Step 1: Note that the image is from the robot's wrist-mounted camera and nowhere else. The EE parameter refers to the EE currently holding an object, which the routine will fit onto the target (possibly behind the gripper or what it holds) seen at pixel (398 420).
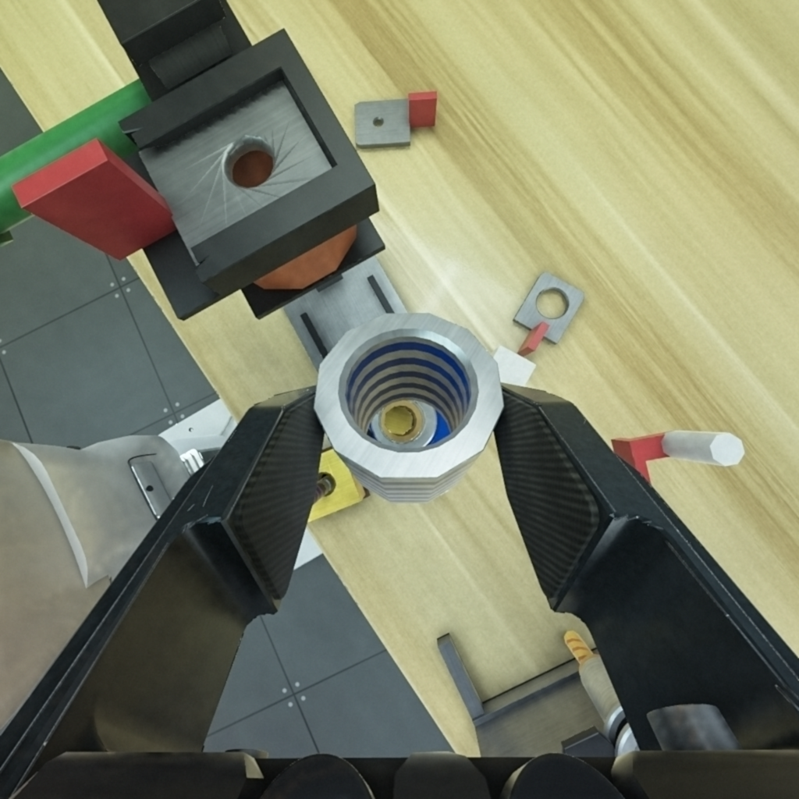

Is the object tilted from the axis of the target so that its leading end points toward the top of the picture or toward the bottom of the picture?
Down
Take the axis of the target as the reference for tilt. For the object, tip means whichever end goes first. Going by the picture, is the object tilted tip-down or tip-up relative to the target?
tip-down
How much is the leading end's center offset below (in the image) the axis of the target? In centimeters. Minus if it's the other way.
0.71
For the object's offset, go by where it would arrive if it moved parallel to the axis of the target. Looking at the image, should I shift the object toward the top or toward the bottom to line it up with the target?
Shift it toward the top of the image.
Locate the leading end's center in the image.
(408, 439)
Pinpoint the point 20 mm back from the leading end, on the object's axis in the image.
(408, 420)
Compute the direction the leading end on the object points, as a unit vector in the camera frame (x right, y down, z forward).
[0.03, 0.43, 0.90]
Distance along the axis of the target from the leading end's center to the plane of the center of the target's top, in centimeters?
Hard to tell from nearly end-on: probably 0.20 to 1.50 cm. A side view would settle it.
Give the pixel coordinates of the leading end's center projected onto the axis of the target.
(397, 420)
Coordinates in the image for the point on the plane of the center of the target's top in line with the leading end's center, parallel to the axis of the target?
(408, 437)
